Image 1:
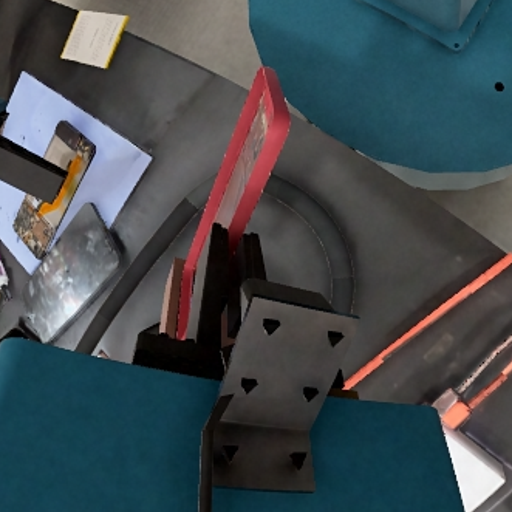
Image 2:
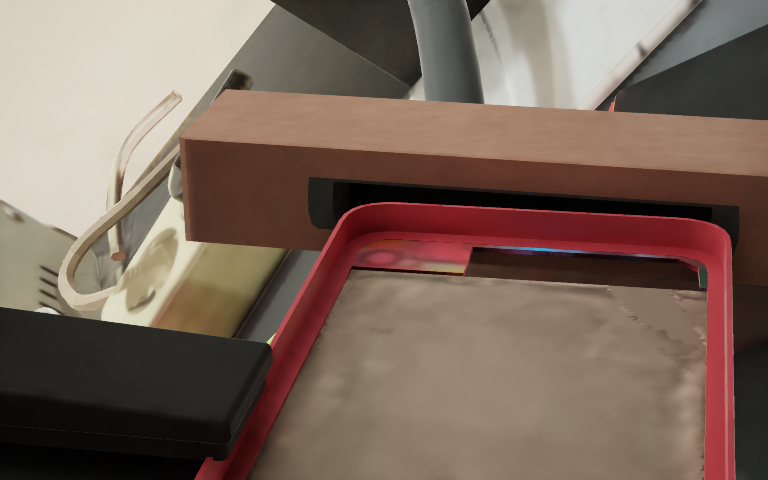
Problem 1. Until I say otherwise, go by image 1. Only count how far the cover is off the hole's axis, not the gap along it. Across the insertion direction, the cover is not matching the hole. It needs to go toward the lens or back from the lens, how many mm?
Toward the lens, 4.2 mm.

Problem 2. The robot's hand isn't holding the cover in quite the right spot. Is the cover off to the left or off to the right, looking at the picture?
It's off to the left.
